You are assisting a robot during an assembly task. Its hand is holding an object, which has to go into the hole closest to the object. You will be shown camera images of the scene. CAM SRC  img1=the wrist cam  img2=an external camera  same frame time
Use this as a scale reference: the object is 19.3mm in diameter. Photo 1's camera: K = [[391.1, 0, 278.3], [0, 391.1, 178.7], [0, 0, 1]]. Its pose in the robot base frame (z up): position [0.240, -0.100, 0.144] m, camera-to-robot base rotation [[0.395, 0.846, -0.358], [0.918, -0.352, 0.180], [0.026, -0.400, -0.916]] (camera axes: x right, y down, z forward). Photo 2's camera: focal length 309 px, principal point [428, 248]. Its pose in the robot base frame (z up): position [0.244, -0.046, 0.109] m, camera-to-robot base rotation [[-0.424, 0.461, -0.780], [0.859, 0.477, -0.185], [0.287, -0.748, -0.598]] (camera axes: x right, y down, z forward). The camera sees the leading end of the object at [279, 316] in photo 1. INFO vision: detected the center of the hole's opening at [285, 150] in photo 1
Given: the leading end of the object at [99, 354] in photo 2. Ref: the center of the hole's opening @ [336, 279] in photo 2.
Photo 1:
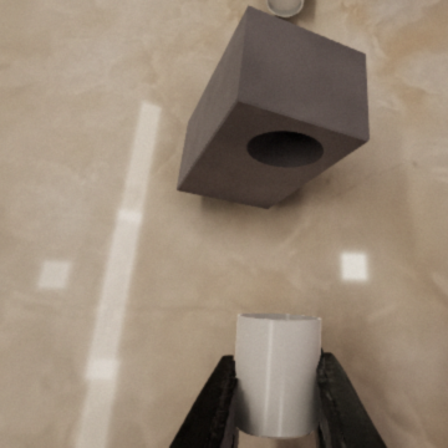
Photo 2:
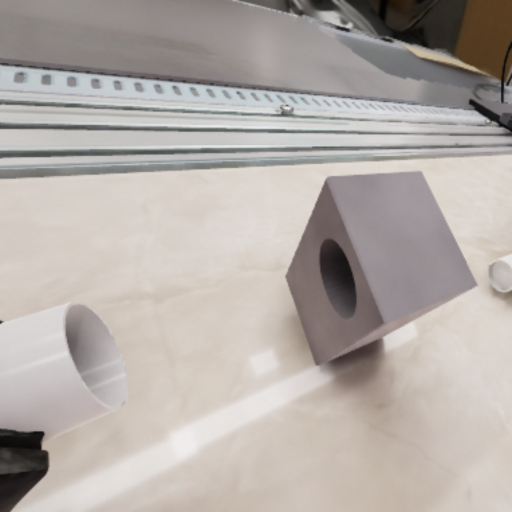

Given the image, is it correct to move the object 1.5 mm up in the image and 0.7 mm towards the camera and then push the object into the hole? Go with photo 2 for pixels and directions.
No. Swing the object's tail end 6° up in the image and 6° towards the camera, pivoting on its leading end. Then make that move, and slide it straight in.
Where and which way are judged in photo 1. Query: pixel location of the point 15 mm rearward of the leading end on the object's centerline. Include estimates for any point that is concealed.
[276, 388]
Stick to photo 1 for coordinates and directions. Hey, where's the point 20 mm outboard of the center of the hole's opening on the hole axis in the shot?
[281, 221]
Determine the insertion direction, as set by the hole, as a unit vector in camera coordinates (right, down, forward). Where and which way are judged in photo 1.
[0.05, -0.91, 0.40]
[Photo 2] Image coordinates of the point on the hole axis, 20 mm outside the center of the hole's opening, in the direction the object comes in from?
[247, 304]
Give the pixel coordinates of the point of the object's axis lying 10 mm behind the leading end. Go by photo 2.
[10, 387]
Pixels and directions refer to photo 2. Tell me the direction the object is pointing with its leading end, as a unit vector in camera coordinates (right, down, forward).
[0.79, -0.32, 0.53]
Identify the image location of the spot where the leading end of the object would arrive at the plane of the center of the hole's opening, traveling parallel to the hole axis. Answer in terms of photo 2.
[337, 285]
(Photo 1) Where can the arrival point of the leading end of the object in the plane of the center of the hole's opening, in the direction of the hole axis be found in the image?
[287, 153]
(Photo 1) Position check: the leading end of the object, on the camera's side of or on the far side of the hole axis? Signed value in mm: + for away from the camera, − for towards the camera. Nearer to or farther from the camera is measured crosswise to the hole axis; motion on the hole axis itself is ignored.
1.5
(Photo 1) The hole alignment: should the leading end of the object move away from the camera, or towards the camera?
Towards
